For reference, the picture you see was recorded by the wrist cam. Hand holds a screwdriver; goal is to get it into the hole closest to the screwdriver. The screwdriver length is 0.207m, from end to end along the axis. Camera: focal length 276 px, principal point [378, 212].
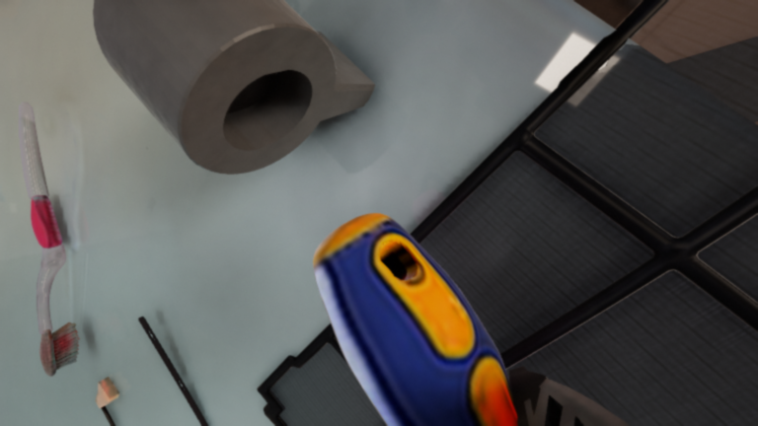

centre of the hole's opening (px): [271, 113]
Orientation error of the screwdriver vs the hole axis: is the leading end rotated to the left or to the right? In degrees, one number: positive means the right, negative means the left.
11
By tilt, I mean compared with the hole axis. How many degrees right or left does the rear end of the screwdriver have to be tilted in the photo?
11° right.
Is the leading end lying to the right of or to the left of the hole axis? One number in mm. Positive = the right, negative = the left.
-6.8
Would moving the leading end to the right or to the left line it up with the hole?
right
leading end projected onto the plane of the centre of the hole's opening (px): [243, 117]
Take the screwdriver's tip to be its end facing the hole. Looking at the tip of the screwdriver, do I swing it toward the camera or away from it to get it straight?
Away
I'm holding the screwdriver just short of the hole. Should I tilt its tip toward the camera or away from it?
Away from the camera.
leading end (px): [342, 224]
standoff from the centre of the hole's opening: 41.7 mm
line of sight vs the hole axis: 55°
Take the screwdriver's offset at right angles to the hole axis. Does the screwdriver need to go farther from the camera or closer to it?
Farther from the camera, by 6.5 mm.
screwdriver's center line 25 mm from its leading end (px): [394, 308]
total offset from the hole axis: 9.4 mm
